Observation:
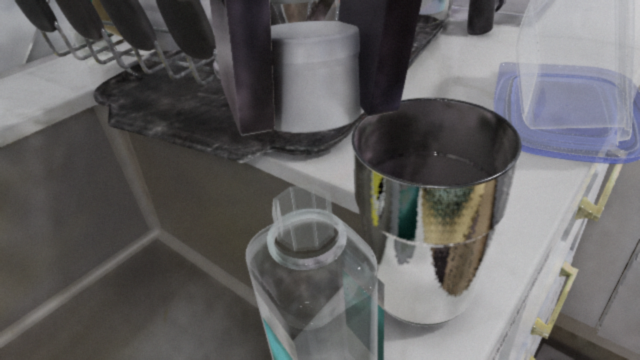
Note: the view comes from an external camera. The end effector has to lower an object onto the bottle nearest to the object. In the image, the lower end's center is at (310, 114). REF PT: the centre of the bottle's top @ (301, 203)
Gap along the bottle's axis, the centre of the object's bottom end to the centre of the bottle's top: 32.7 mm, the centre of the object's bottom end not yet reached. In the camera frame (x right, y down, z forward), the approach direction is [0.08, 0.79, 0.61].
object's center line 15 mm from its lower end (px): (305, 47)
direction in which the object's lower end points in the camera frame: [0.06, 0.89, 0.46]
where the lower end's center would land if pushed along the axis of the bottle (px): (321, 220)
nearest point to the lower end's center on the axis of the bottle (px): (287, 101)

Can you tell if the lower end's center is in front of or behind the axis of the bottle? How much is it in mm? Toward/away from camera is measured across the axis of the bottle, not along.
in front, 8.1 mm

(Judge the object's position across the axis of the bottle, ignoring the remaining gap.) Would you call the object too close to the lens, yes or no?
Yes

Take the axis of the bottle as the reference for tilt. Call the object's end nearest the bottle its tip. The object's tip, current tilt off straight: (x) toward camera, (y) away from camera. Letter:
x

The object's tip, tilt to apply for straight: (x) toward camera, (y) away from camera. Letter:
y
